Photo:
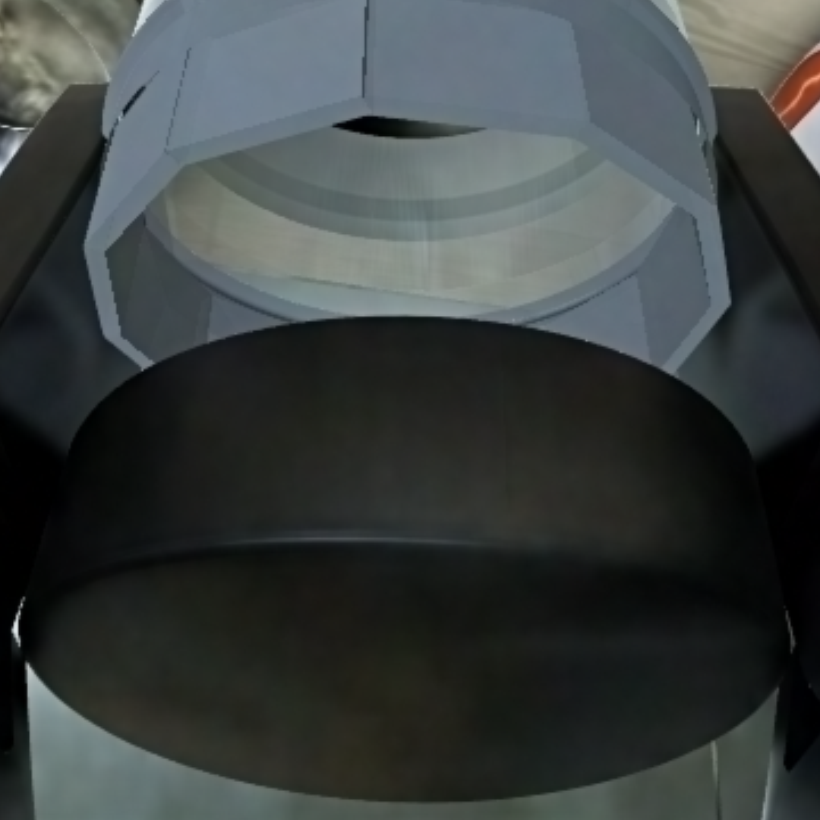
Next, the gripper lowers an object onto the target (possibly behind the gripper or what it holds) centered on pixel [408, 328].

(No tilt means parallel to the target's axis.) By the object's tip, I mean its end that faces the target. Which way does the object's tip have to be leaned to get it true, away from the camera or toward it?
Toward
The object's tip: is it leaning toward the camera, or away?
away
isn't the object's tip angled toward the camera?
no
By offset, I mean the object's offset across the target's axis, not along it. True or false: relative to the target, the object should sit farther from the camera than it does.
False
